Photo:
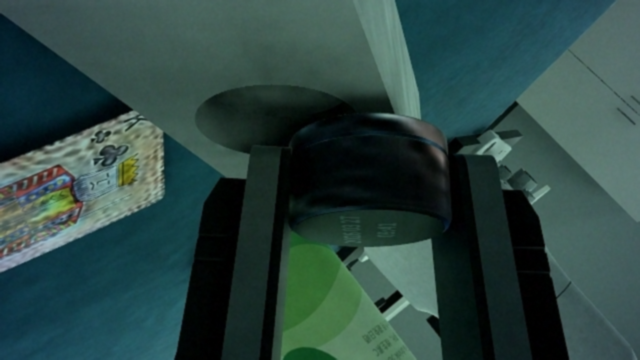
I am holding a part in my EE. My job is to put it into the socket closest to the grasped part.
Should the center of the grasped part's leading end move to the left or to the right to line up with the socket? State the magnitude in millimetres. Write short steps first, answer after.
Leading end at (367, 147), socket at (278, 125)
Gap along the axis ≈ 3.8 mm
Pushed straight in, it lands at (366, 128)
Its miss has a component of 88.0 px to the right
Scale that way ≈ 5.42 px/mm
Offset = 88.0 / 5.42 = 16.2 mm
Final answer: 16.2 mm left

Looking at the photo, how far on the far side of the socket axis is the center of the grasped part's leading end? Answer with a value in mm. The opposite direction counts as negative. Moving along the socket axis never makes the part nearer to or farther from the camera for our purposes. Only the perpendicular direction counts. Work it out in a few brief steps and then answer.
Leading end at (367, 147), socket at (278, 125)
Gap along the axis ≈ 3.8 mm
Pushed straight in, it lands at (366, 128)
Its miss has a component of 3.4 px further from the camera
Scale that way ≈ 2.34 px/mm
Offset = 3.4 / 2.34 = 1.5 mm
Final answer: 1.5

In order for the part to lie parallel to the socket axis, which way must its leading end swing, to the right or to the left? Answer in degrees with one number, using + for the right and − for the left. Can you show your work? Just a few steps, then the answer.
Leading end at (367, 147)
10 mm back along its center line: (368, 199)
If it were straight, that would be at (368, 199)
The difference has a component of 0.7 px to the left
At about 5.66 px/mm, that's 0.7 / 5.66 = 0.1 mm
Its back end leans asin(0.1 / 10) = 1° that way, so its leading end points to the right
Final answer: -1
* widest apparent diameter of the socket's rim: 166 px
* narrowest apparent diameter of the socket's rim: 72 px
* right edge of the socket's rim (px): (360, 125)
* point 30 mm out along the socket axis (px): (274, 291)
